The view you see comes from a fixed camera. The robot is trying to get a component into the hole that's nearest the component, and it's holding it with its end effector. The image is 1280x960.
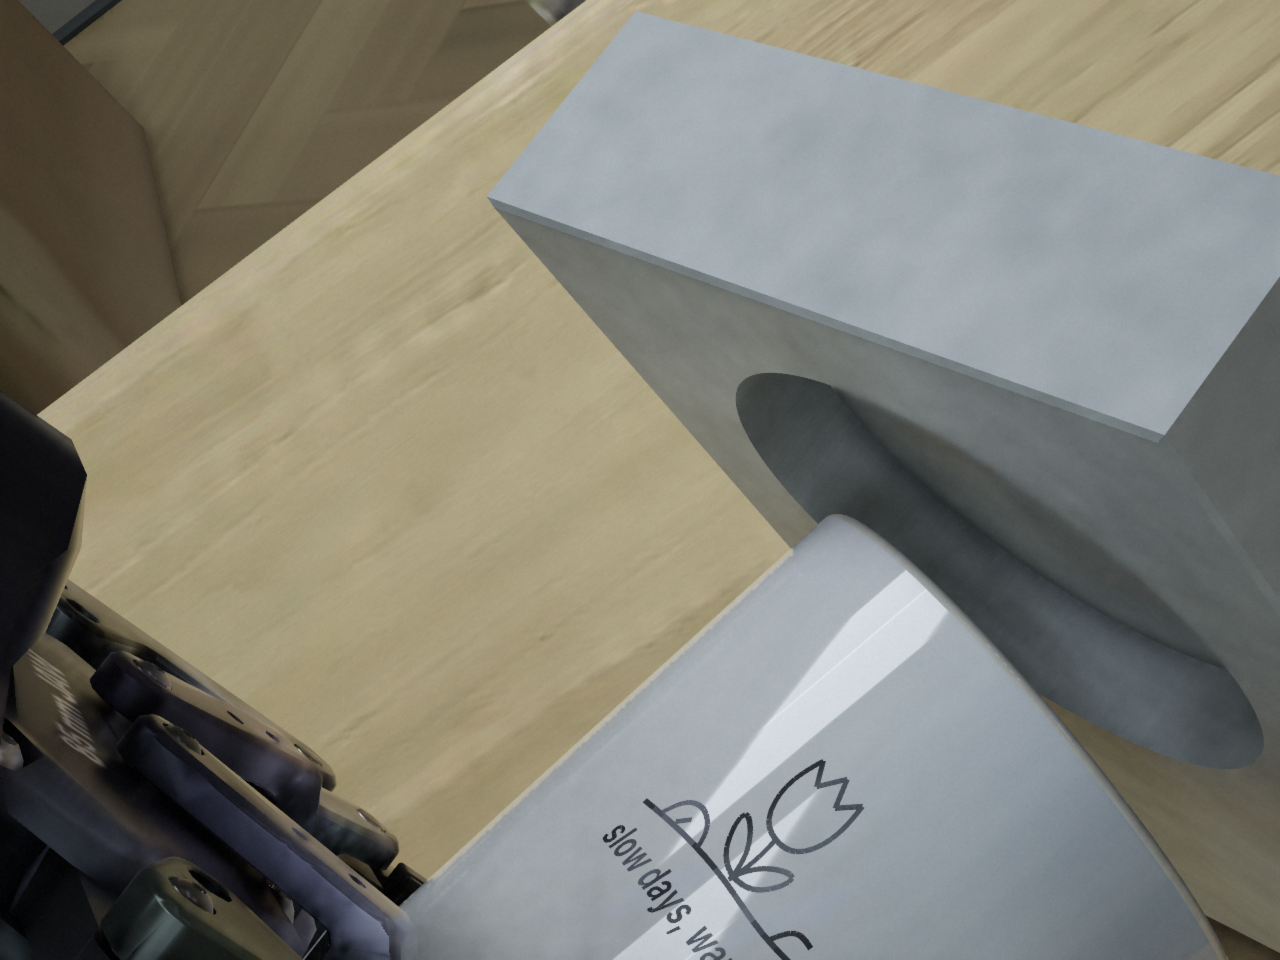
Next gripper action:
Tilt the component's rear end 14° right and 5° to the near side, pivoting on its leading end. Move the component 18.0 mm left and 7.9 mm to the near side. Then guide it straight in.
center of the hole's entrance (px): [991, 575]
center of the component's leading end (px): [1029, 750]
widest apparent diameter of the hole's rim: 639 px
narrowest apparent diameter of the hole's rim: 162 px
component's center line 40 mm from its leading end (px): [802, 937]
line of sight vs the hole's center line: 75°
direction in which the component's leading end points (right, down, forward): [0.78, -0.62, 0.09]
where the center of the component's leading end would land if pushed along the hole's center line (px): [1091, 664]
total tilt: 15°
